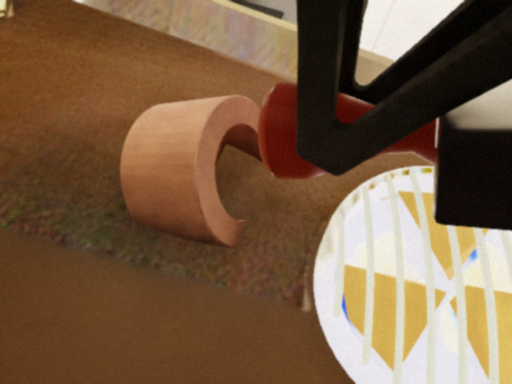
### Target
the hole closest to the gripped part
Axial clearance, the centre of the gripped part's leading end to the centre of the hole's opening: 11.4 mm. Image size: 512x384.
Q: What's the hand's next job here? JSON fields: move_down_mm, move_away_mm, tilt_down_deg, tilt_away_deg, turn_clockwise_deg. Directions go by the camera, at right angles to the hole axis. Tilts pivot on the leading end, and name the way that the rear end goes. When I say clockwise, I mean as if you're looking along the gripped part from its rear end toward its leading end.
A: {"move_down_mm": 13.9, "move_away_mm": 1.5, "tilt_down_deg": -3, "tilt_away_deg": -8, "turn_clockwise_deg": 0}
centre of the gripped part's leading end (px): (268, 131)
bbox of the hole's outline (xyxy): [215, 123, 268, 221]
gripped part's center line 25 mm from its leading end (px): (343, 131)
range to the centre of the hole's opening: 14.8 cm
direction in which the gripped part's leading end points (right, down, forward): [-0.92, -0.06, 0.38]
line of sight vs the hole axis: 57 deg
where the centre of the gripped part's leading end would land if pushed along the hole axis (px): (240, 133)
